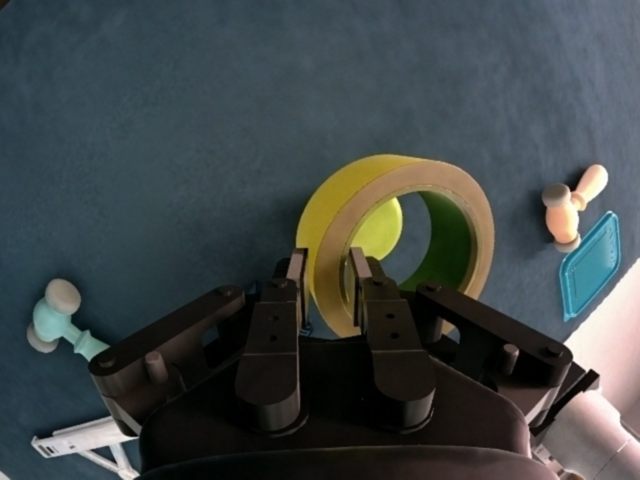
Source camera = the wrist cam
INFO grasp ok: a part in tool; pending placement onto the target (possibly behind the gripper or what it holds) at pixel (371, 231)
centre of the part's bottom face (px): (379, 237)
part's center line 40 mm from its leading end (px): (409, 260)
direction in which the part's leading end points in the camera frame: [-0.22, -0.29, 0.93]
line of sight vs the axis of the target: 24 degrees
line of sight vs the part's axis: 29 degrees
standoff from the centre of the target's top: 3.5 mm
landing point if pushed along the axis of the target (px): (377, 236)
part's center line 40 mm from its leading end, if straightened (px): (406, 258)

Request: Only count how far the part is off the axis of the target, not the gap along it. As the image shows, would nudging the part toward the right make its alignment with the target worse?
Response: Yes

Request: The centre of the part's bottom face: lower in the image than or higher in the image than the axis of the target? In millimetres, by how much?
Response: lower, 3.3 mm

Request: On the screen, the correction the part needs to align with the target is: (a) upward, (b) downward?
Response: (a) upward

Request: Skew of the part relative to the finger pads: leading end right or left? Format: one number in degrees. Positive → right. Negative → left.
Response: -13

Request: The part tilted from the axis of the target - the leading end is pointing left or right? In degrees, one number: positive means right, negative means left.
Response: -3

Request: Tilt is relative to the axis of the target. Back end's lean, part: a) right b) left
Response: a

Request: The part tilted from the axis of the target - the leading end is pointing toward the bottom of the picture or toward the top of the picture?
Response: up

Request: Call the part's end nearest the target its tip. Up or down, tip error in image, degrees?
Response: Up 2°
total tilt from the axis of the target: 3 degrees
